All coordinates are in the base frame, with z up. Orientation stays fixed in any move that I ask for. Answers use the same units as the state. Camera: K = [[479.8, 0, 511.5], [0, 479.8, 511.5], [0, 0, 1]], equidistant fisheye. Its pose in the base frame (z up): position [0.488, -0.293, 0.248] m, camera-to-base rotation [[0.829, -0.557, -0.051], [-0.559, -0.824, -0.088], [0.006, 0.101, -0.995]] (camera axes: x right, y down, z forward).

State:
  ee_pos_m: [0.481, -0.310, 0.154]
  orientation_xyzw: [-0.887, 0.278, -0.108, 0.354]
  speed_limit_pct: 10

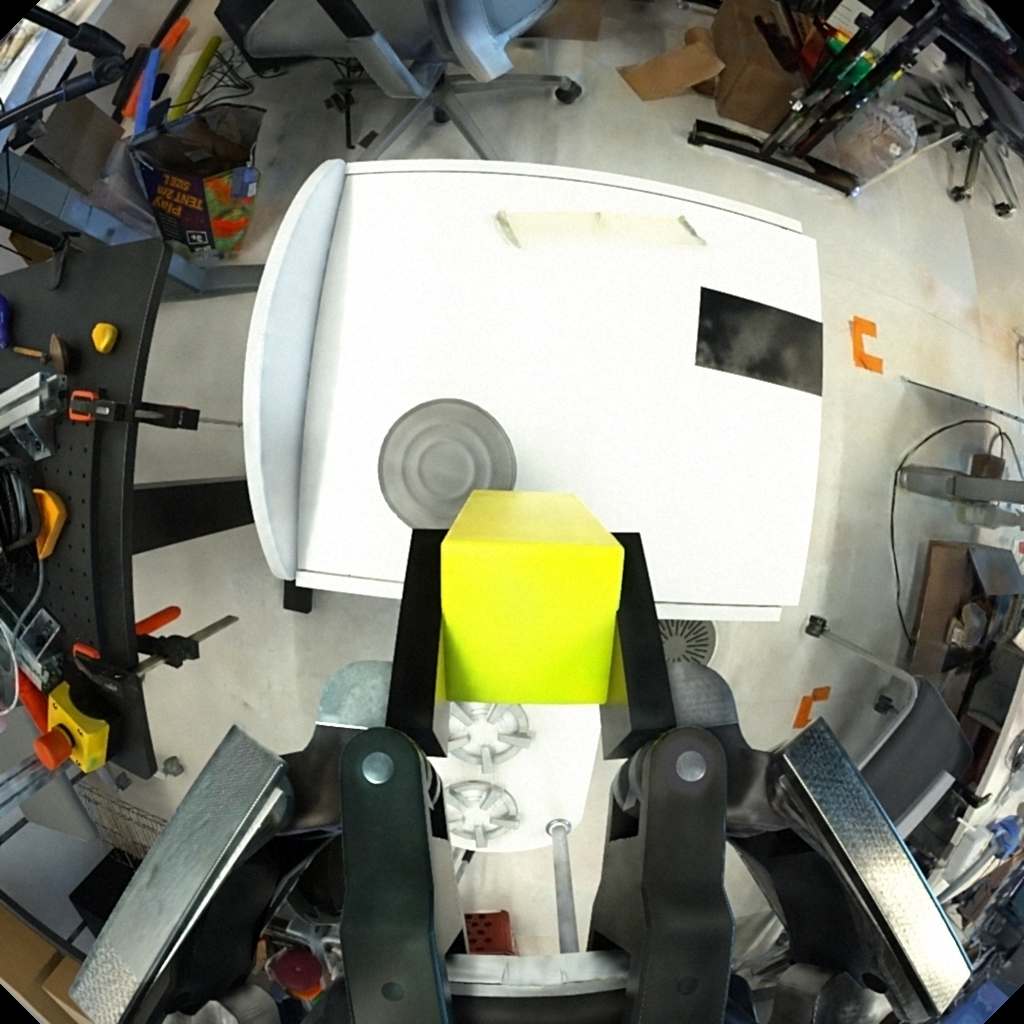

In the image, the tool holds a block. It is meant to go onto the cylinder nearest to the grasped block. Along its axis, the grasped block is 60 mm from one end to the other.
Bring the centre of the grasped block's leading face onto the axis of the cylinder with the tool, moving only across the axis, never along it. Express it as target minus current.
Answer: [-0.008, 0.030, 0.000]
